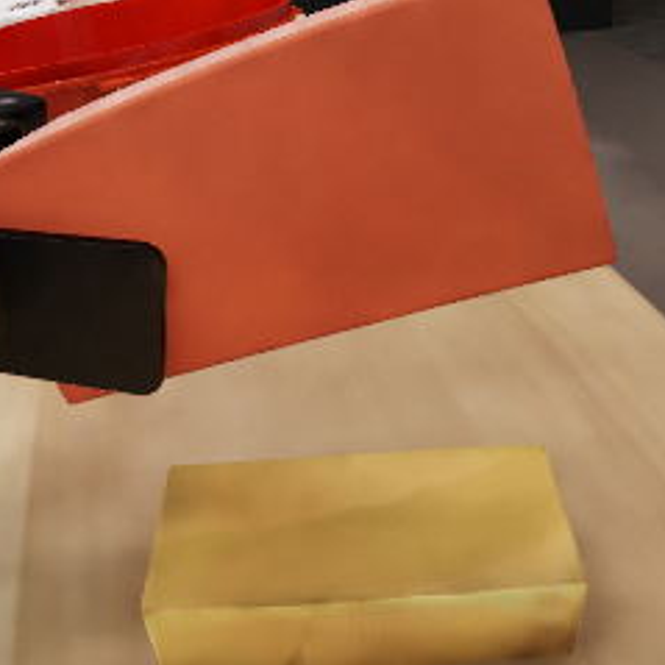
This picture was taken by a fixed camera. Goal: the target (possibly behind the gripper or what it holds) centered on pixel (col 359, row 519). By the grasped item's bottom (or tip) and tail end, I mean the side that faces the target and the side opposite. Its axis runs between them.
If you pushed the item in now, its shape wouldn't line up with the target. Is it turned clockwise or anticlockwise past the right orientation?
It's turned clockwise past it.
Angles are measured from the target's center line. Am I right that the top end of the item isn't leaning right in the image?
Yes
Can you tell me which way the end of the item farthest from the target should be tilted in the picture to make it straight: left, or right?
Right
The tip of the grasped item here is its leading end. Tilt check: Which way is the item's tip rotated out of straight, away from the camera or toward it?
The tip is rotated 7° toward the camera.
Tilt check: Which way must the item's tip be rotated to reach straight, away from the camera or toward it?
The tip must be rotated 7° away from the camera.
